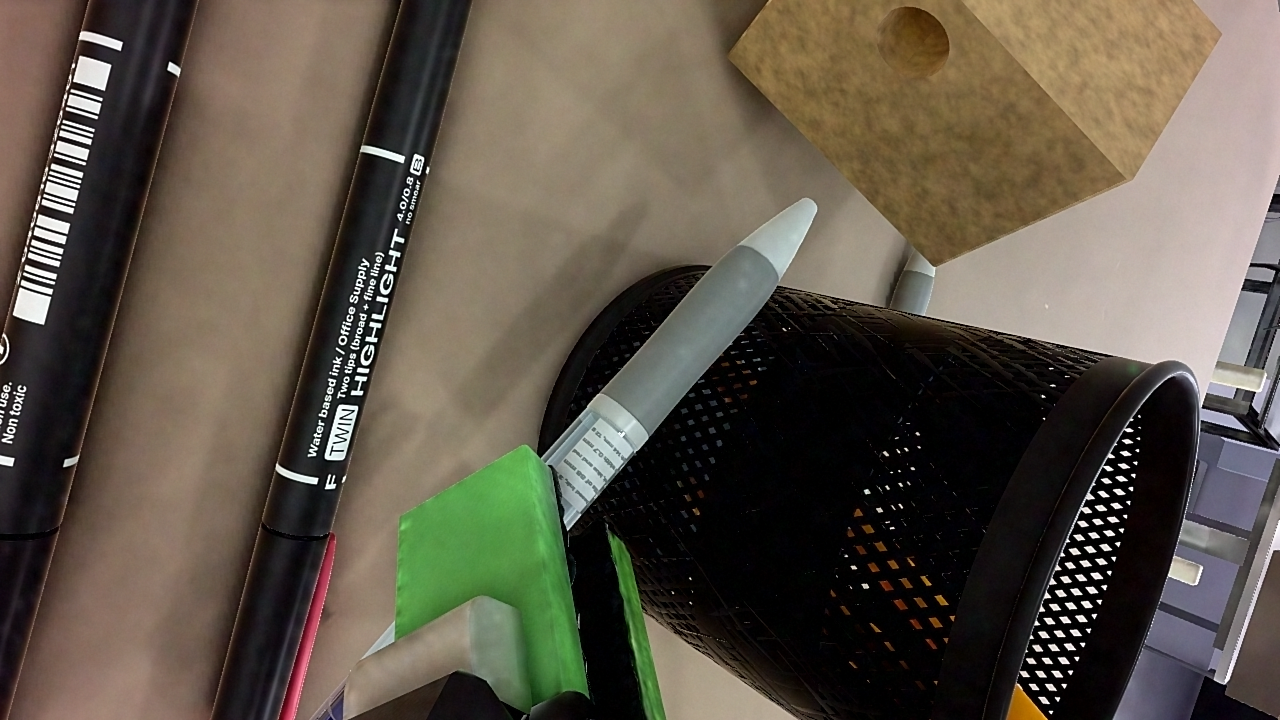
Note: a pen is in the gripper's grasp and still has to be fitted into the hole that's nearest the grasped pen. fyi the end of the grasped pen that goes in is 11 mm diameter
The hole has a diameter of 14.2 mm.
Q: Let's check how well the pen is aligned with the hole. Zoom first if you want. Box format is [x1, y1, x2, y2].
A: [690, 0, 1180, 490]
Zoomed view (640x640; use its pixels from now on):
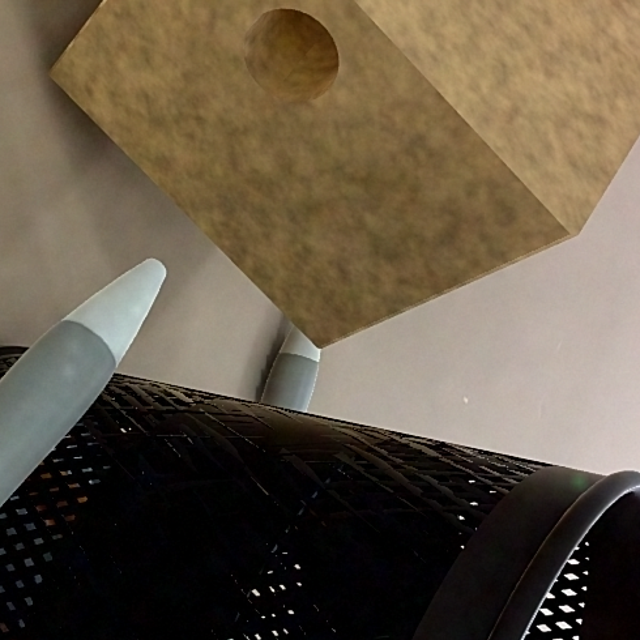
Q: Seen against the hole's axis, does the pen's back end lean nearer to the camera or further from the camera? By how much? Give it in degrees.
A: 6 degrees further
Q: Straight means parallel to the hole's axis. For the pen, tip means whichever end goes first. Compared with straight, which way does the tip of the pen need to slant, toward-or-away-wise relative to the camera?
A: Away from the camera
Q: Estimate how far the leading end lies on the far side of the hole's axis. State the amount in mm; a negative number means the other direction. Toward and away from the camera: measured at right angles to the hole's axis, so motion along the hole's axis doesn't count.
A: 8.2
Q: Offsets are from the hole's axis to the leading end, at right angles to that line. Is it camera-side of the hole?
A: No.
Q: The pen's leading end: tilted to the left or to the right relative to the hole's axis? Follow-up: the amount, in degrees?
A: 1 degree right
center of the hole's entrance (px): [289, 57]
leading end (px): [156, 267]
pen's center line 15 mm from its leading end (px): [89, 343]
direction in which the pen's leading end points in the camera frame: [0.65, -0.72, 0.25]
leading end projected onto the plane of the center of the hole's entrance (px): [284, 114]
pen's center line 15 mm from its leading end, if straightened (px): [95, 340]
